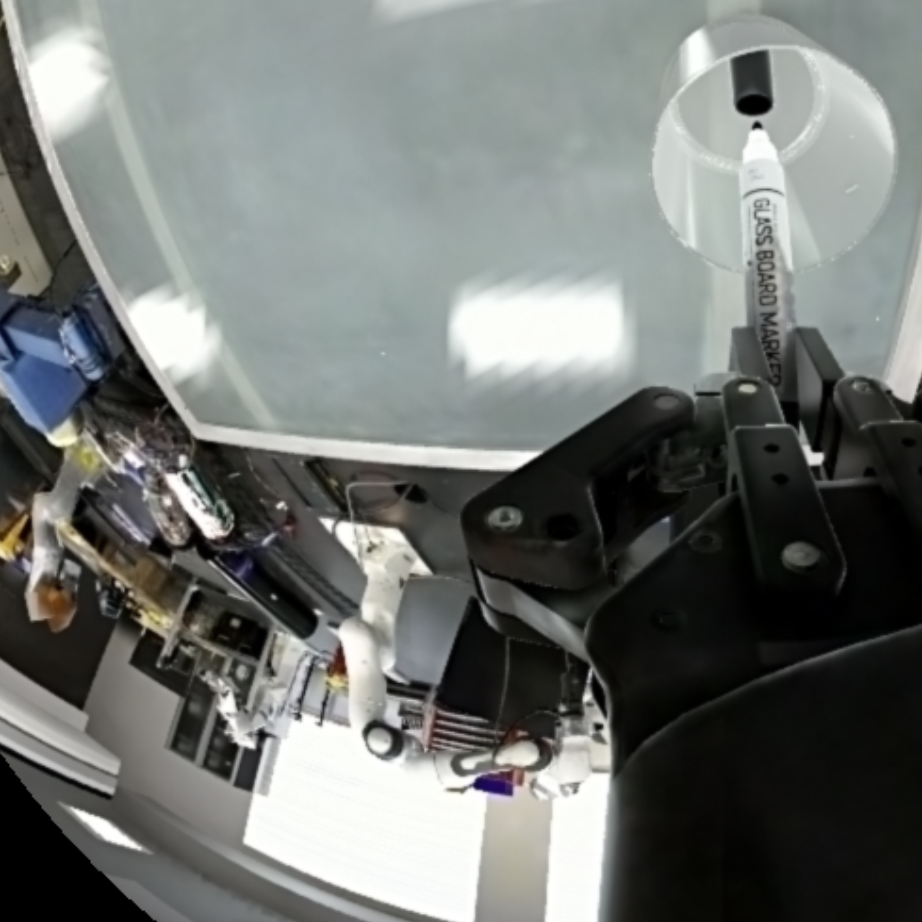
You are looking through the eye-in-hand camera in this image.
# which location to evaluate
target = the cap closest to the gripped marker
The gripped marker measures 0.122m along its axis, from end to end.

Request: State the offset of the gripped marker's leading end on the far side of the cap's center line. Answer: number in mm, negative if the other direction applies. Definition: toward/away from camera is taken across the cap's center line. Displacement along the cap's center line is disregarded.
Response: 1.6
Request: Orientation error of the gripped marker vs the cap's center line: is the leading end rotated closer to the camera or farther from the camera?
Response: Farther
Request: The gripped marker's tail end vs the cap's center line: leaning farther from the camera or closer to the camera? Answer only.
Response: Closer
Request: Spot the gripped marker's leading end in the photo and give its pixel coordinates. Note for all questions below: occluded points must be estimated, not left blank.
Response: (756, 121)
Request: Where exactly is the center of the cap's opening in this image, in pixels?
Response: (754, 104)
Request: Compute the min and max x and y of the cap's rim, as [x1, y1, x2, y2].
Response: [736, 94, 771, 114]
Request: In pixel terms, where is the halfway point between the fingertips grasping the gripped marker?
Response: (772, 355)
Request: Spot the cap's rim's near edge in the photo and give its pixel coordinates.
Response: (753, 94)
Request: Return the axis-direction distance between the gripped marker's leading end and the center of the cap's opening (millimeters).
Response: 7.2 mm
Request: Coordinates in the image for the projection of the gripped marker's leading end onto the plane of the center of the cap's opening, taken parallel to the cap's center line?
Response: (755, 107)
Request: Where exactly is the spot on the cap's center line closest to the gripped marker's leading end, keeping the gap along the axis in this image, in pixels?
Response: (755, 119)
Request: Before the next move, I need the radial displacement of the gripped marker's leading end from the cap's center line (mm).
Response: 1.7 mm
